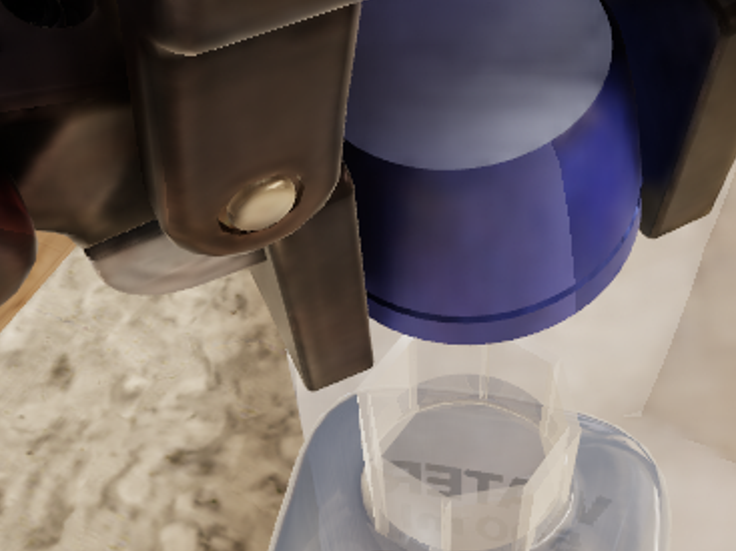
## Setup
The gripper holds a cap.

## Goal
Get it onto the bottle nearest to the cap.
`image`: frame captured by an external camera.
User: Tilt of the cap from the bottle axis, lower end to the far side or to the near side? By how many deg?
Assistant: Far side, 4°

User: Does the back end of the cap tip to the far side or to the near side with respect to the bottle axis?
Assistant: Near side

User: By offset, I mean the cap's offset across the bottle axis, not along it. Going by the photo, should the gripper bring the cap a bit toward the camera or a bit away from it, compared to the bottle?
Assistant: A bit toward the camera, 4.7 mm.

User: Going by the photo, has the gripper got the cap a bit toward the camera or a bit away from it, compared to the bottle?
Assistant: A bit away from the camera, 4.7 mm.

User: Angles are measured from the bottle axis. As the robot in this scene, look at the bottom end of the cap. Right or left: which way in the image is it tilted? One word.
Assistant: right

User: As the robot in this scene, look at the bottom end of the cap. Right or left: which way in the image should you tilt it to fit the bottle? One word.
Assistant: left
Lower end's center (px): (475, 211)
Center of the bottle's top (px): (467, 409)
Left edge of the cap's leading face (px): (315, 214)
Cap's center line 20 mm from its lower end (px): (459, 61)
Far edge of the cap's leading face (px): (479, 87)
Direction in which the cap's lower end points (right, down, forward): [0.10, 0.46, 0.88]
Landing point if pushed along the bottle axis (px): (469, 375)
